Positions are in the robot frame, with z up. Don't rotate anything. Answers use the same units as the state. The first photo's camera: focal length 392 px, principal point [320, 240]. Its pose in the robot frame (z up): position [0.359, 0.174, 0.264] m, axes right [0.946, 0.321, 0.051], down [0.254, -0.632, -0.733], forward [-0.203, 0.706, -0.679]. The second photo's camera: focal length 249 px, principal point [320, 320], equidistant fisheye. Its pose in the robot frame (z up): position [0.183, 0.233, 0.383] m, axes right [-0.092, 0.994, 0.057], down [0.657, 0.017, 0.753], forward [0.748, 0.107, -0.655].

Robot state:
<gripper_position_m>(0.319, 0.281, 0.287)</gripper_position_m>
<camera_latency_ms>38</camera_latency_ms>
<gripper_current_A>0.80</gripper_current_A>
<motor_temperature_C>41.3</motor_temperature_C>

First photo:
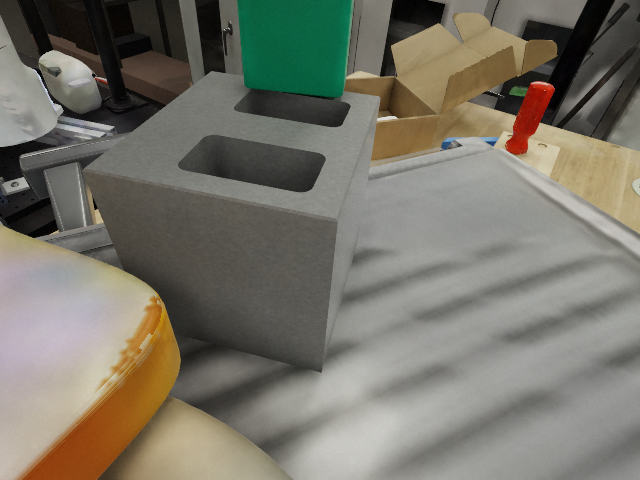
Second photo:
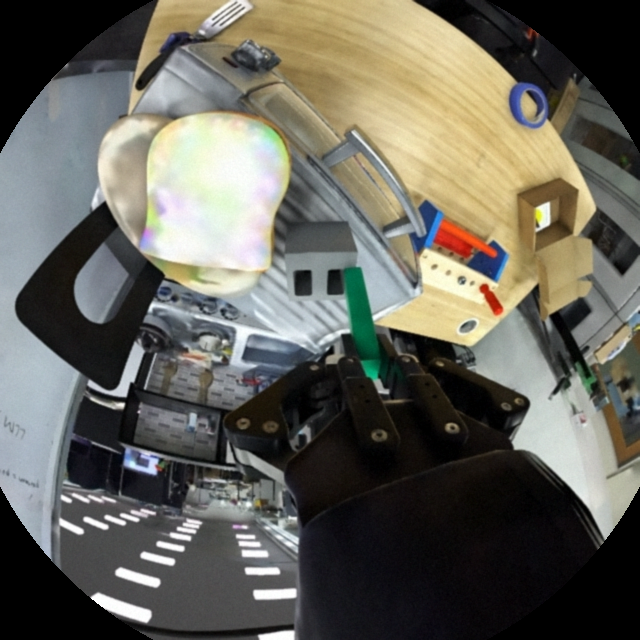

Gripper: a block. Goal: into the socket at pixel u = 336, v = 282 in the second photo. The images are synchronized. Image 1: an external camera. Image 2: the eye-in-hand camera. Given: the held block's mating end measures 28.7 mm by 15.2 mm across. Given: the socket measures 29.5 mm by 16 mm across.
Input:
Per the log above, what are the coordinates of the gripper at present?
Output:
(0.319, 0.281, 0.287)
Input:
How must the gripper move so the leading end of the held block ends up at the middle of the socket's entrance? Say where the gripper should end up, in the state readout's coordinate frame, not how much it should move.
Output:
(0.324, 0.267, 0.286)
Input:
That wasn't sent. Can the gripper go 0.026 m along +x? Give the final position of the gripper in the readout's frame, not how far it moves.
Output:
(0.345, 0.281, 0.287)
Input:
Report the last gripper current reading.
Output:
0.80 A
